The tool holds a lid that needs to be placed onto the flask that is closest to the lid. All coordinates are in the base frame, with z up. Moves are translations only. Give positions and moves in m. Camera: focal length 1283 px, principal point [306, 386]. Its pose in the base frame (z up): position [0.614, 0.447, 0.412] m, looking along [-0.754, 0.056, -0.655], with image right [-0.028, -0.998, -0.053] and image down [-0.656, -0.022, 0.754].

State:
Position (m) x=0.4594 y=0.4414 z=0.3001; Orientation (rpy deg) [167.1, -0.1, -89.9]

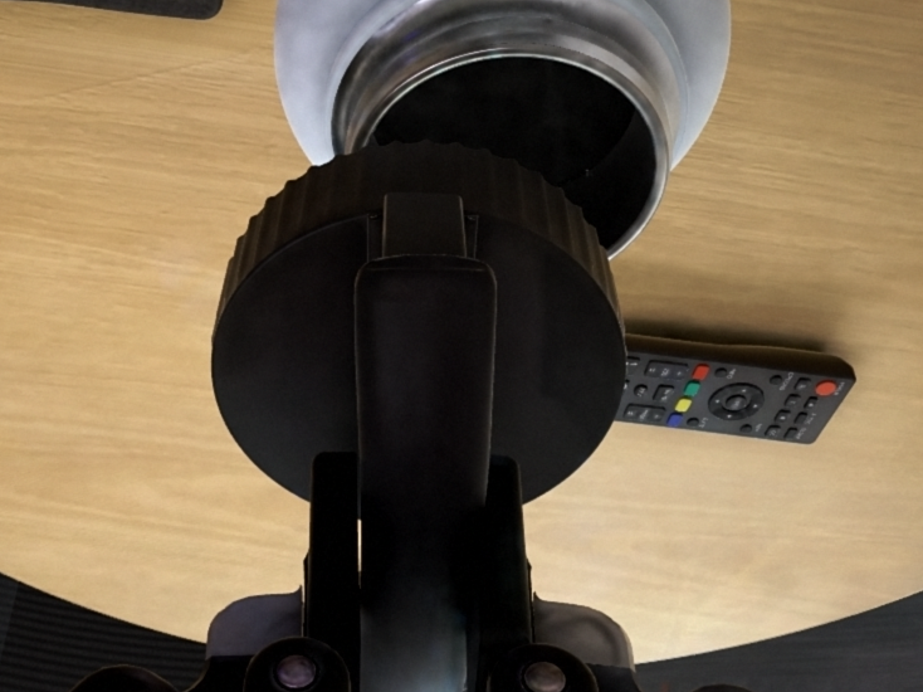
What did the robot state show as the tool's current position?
x=0.4594 y=0.4414 z=0.3001
